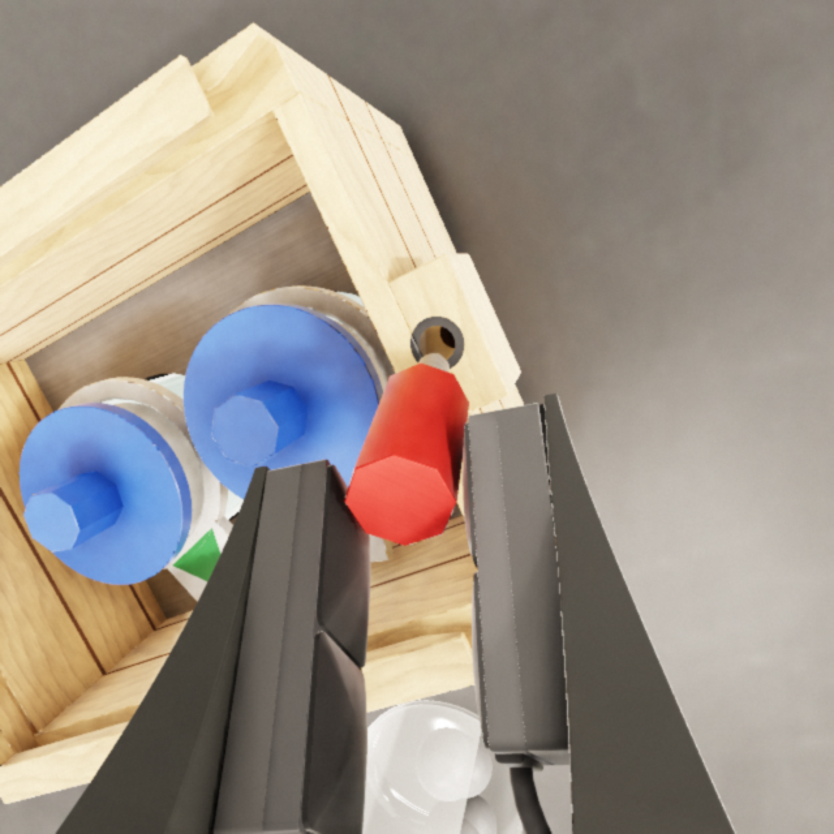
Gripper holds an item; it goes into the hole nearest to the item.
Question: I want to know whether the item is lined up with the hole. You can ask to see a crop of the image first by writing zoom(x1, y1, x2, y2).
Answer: zoom(370, 290, 550, 470)
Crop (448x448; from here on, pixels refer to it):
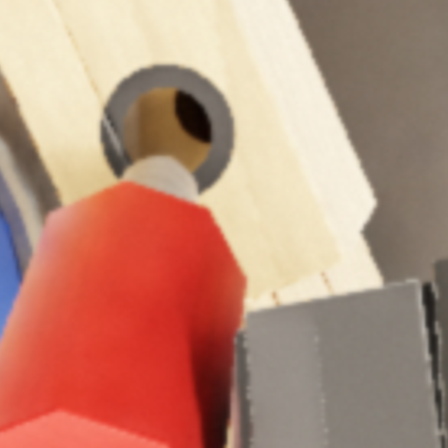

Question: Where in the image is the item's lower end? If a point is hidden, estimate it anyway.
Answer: (163, 171)

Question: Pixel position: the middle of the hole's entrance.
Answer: (166, 133)

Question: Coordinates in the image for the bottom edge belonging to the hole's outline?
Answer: (166, 179)

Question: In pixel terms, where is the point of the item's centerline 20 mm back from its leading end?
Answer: (132, 293)

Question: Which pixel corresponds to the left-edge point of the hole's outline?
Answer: (122, 132)

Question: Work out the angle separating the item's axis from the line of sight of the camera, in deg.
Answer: 25

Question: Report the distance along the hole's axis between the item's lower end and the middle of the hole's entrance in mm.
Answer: Can't tell exactly when looking along the axis: roughly 0 to 9 mm. A side view would settle it.

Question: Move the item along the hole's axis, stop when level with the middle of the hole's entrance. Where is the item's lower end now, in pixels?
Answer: (171, 166)

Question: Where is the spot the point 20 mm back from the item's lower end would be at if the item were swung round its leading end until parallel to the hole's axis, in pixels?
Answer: (98, 219)

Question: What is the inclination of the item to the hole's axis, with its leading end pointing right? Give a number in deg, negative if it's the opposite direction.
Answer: -6

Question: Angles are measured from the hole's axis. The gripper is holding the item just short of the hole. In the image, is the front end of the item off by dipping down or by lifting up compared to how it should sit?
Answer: up

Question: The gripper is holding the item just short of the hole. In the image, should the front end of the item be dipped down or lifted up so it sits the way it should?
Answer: down

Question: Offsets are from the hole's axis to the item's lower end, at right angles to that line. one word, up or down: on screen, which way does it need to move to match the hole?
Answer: up
